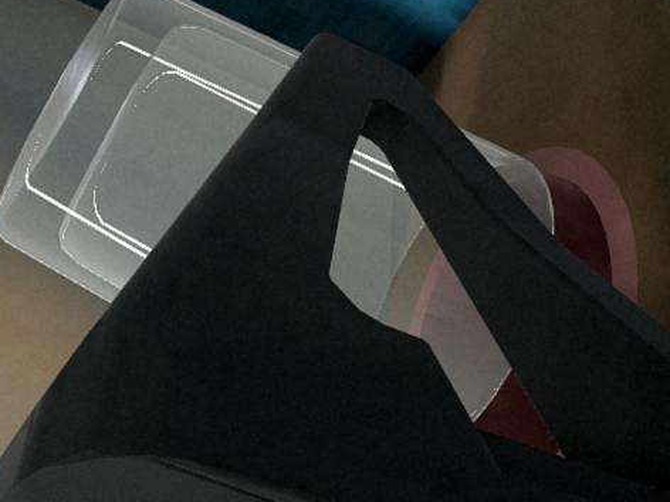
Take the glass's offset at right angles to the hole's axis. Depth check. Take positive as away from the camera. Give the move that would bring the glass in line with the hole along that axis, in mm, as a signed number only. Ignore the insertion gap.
+0.9
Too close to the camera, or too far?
Too close.
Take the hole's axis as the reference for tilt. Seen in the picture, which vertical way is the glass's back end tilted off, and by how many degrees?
Up, 6°
